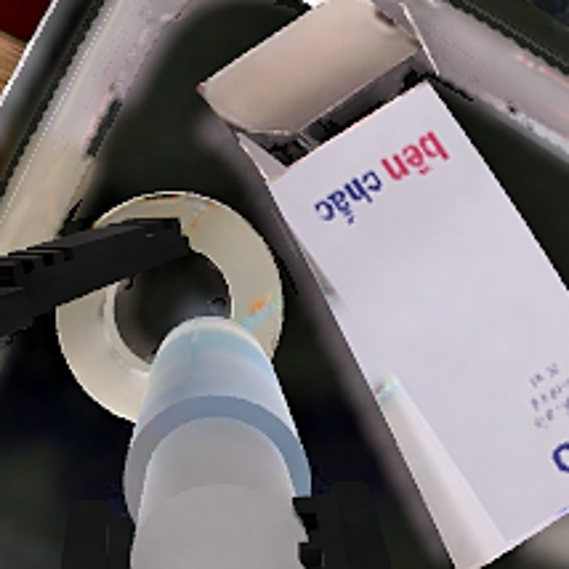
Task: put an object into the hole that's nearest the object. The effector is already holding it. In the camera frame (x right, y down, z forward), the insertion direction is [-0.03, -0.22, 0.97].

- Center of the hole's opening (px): [168, 310]
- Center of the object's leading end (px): [211, 372]
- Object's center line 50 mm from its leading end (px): [215, 453]
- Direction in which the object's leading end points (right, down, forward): [-0.03, -0.31, 0.95]
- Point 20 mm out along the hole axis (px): [163, 315]
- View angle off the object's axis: 12 deg
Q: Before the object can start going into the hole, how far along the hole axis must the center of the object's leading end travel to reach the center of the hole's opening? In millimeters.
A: Can't tell exactly from nearly end-on: roughly 13 to 32 mm. A look from the side would help.
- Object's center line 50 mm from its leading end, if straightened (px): [212, 419]
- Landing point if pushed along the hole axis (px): [211, 361]
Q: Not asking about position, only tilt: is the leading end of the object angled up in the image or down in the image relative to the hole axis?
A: Up
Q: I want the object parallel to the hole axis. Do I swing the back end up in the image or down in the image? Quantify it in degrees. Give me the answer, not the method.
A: Up, 5 deg
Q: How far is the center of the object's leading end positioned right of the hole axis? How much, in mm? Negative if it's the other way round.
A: +9
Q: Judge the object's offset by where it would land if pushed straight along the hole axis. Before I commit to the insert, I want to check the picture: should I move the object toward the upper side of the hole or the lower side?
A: Move it toward the upper side in the picture.
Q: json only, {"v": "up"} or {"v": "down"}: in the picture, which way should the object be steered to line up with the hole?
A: {"v": "up"}
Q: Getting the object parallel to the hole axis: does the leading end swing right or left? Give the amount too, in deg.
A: 0 deg
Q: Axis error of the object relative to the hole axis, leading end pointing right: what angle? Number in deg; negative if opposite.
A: 0
